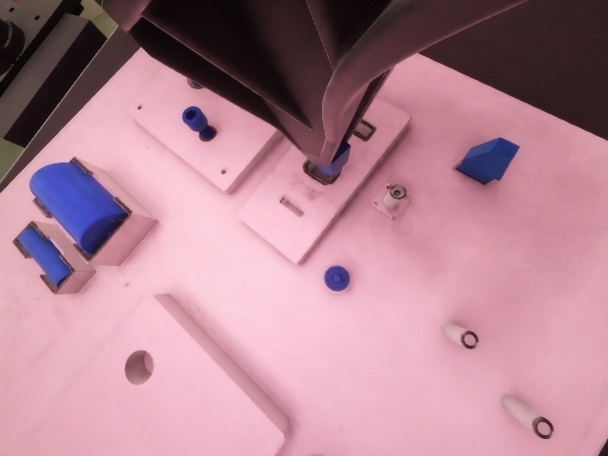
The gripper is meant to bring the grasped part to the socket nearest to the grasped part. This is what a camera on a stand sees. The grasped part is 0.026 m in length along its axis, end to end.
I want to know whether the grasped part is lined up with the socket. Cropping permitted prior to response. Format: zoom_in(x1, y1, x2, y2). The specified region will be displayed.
zoom_in(280, 130, 380, 230)
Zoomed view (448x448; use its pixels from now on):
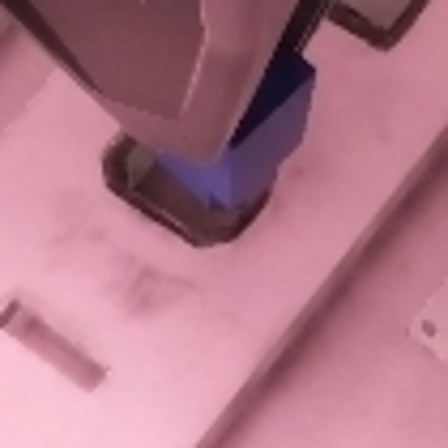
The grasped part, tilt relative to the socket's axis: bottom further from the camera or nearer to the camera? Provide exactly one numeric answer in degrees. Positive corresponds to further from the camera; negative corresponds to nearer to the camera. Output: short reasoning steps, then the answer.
Bottom at (203, 159)
10 mm back along its center line: (203, 121)
If it were straight, that would be at (201, 118)
The difference has a component of 3.2 px nearer to the camera
At about 7.67 px/mm, that's 3.2 / 7.67 = 0.4 mm
Its upper end leans asin(0.4 / 10) = 2° that way, so its bottom points further from the camera
Answer: 2
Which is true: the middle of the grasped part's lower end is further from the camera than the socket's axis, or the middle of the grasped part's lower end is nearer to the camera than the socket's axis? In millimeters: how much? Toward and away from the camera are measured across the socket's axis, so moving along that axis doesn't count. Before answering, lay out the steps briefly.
Bottom at (203, 159), socket at (183, 182)
Gap along the axis ≈ 8.5 mm
Pushed straight in, it lands at (205, 189)
Its miss has a component of 9.3 px nearer to the camera
Scale that way ≈ 6.74 px/mm
Offset = 9.3 / 6.74 = 1.4 mm
Answer: Nearer, 1.4 mm
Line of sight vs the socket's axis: 27 degrees
